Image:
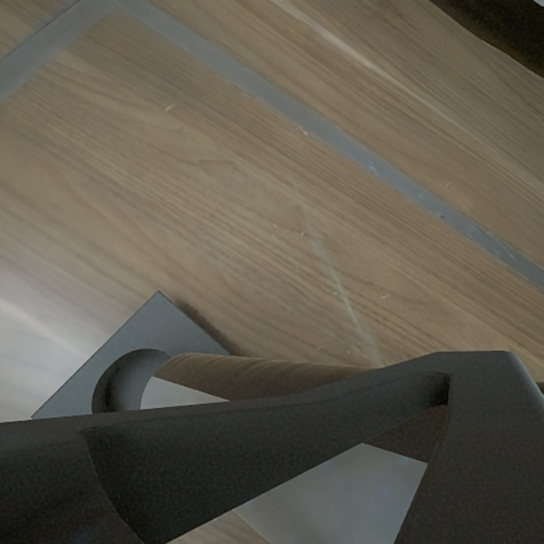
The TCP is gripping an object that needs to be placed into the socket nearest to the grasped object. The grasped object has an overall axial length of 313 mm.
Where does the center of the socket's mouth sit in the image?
x=142, y=398
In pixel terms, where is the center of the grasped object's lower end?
x=186, y=399
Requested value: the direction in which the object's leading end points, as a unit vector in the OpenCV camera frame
[-0.55, 0.16, 0.82]
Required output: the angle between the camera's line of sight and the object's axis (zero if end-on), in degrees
22
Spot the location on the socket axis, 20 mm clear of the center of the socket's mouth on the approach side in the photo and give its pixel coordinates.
x=138, y=403
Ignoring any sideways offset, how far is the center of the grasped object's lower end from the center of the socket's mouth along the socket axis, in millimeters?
Unclear when looking along the axis: roughly 0 to 21 mm. A look from the side would help.
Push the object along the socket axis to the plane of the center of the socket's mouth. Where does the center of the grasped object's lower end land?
x=186, y=398
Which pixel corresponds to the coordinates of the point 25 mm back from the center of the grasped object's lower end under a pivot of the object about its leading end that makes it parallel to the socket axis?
x=188, y=405
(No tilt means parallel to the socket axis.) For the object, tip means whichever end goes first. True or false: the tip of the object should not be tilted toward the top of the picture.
True
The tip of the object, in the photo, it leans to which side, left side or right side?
left
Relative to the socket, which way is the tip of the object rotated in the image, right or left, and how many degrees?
Left, 19 degrees
